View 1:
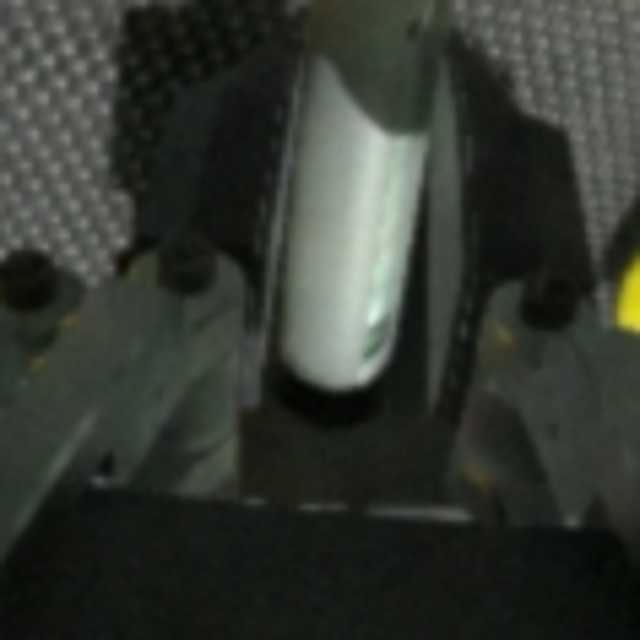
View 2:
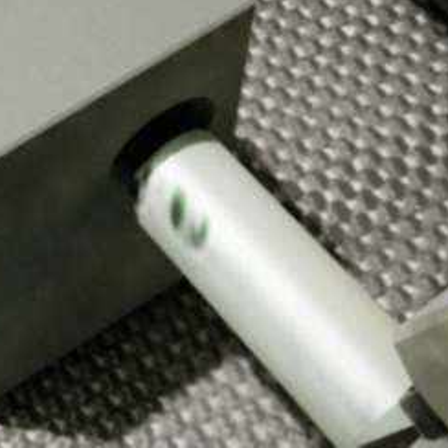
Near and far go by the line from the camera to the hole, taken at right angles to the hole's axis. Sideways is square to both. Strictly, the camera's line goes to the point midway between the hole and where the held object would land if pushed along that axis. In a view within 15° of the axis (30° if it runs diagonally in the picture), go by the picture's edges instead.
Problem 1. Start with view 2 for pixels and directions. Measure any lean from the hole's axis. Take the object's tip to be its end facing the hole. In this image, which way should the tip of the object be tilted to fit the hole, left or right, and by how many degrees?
Right, 5 degrees
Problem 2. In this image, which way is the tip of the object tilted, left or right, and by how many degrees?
Left, 5 degrees
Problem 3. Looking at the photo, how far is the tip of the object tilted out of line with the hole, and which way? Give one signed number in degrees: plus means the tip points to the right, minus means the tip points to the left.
-5°
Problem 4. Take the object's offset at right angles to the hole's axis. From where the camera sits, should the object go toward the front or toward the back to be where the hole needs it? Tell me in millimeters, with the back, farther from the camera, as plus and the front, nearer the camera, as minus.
-4 mm
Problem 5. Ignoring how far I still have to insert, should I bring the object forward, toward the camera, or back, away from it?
I should bring it forward.
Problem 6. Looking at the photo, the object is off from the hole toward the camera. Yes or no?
No
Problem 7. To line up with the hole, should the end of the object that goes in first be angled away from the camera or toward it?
away
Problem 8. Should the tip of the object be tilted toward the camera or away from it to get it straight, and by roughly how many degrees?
Away from the camera, 3°
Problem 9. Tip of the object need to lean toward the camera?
No
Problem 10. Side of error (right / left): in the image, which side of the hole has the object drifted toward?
Left
